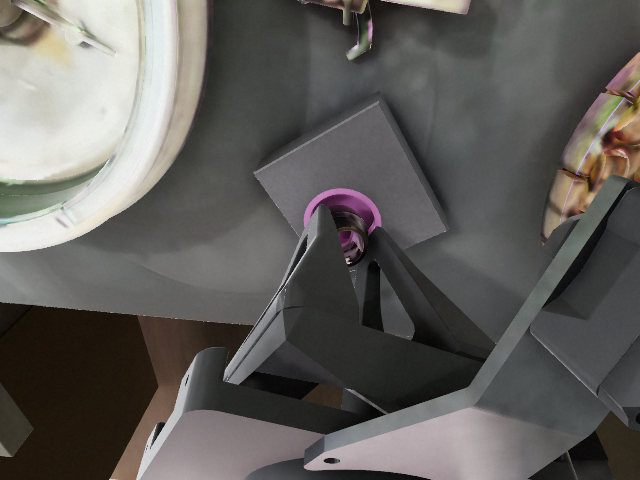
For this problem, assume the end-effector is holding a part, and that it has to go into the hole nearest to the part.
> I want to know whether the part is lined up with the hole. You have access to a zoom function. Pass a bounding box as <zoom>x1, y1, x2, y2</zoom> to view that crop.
<zoom>280, 170, 400, 290</zoom>
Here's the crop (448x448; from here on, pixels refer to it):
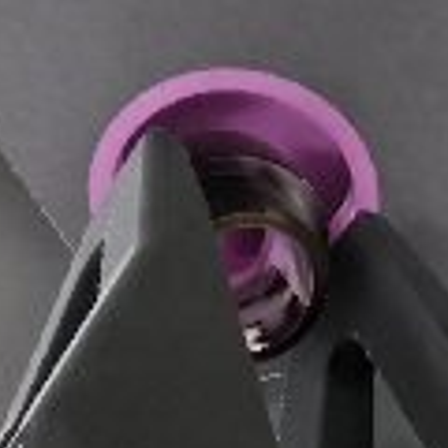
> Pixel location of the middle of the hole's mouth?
(232, 201)
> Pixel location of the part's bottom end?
(210, 227)
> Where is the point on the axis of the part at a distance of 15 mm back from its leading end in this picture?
(238, 275)
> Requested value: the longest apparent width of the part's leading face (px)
209 px
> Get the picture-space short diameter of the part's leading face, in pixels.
189 px
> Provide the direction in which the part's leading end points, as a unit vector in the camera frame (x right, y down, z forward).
[-0.17, -0.37, 0.91]
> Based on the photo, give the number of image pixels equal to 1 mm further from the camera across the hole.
7.1
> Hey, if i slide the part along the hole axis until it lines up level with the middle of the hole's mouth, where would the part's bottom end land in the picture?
(215, 202)
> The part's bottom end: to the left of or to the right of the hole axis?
Left
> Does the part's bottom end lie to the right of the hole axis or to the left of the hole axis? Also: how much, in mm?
Left, 2 mm
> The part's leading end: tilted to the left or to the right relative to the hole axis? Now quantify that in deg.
Left, 15°
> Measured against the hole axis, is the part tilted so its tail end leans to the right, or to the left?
Right
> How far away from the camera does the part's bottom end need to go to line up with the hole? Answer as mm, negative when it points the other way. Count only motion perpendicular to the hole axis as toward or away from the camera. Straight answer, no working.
-1
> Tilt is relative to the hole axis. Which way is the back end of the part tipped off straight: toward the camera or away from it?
The back end is tipped toward the camera.
